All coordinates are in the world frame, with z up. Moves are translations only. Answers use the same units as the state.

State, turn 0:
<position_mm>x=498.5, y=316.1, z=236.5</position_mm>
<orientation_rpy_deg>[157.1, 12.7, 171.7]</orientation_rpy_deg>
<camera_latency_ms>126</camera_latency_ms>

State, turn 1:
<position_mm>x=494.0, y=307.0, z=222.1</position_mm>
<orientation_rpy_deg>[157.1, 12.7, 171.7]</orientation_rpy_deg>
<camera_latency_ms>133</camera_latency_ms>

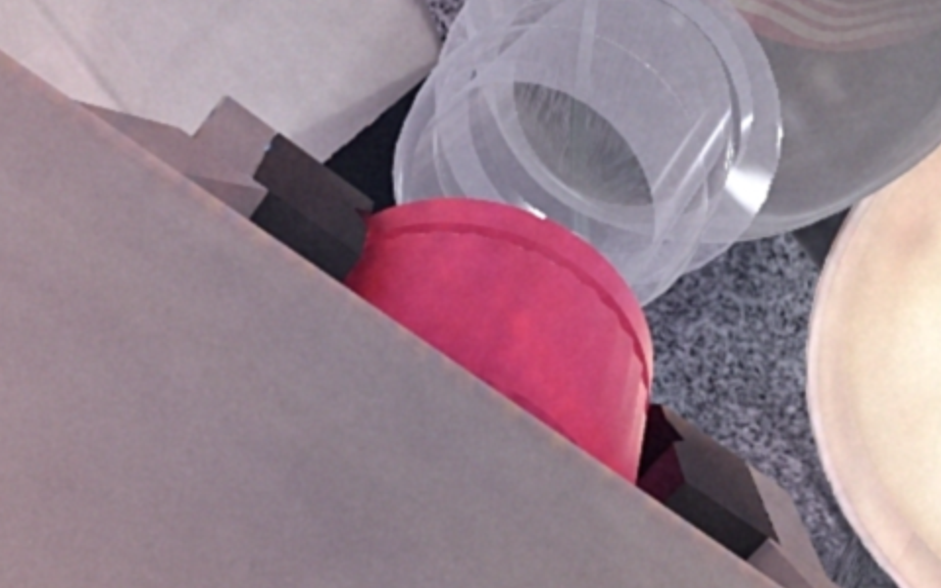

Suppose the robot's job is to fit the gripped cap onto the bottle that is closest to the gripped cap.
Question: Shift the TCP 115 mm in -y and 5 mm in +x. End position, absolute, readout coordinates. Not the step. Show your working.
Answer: Now at x=494.0, y=307.0, z=222.1
Move by x=5.0, y=-115.0, z=0.0
x: 494.0 + 5.0 = 499.0
y: 307.0 - 115.0 = 192.0
z: 222.1 + 0.0 = 222.1
Answer: x=499.0, y=192.0, z=222.1
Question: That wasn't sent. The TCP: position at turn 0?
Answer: x=498.5, y=316.1, z=236.5
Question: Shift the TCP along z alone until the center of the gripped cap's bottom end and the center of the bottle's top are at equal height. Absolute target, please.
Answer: x=494.0, y=307.0, z=217.7
